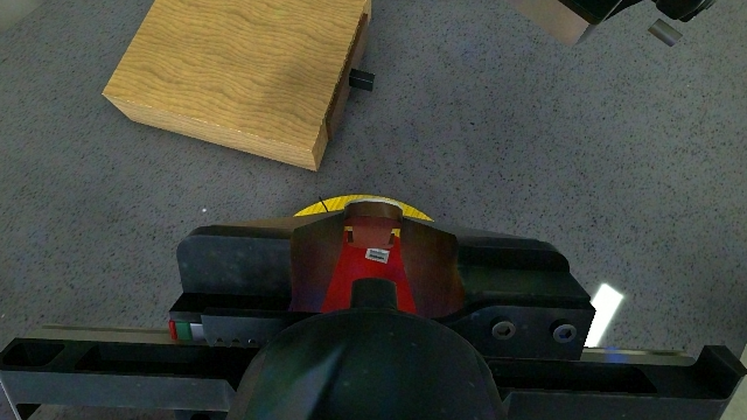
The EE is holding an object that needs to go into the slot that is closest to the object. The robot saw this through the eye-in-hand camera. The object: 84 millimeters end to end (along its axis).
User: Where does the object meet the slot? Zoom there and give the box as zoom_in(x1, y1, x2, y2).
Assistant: zoom_in(300, 180, 420, 300)
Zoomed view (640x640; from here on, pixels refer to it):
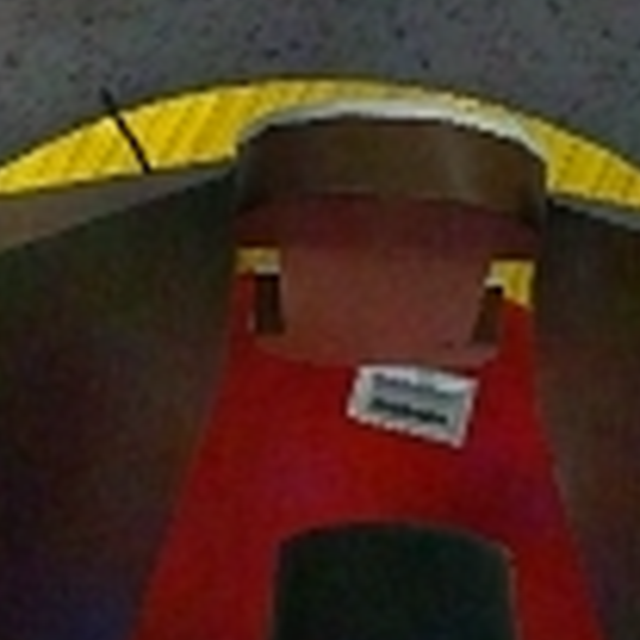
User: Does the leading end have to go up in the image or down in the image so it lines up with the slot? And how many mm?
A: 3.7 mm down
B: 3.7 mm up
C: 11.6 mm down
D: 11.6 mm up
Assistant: A
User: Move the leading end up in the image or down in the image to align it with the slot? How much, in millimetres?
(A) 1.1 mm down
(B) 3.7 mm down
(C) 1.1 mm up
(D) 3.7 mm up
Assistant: B
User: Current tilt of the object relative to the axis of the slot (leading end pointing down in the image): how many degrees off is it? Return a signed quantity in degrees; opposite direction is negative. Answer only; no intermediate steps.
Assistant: 0
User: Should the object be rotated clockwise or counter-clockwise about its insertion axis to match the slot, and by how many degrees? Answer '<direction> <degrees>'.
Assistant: clockwise 12
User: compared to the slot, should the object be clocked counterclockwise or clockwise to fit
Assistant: clockwise
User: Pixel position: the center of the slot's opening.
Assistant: [412, 398]
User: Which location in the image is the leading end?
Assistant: [372, 361]
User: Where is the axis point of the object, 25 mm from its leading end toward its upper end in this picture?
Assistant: [377, 314]
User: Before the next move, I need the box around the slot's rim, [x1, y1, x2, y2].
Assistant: [358, 362, 466, 434]
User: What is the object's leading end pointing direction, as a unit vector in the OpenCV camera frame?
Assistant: [-0.03, 0.29, 0.96]
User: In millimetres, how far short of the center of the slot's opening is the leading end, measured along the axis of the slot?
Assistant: Hard to tell when looking along the axis: probably 0 to 21 mm. A side view would help.
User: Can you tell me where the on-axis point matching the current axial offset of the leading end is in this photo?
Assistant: [413, 392]
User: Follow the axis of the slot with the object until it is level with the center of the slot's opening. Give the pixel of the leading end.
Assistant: [371, 367]
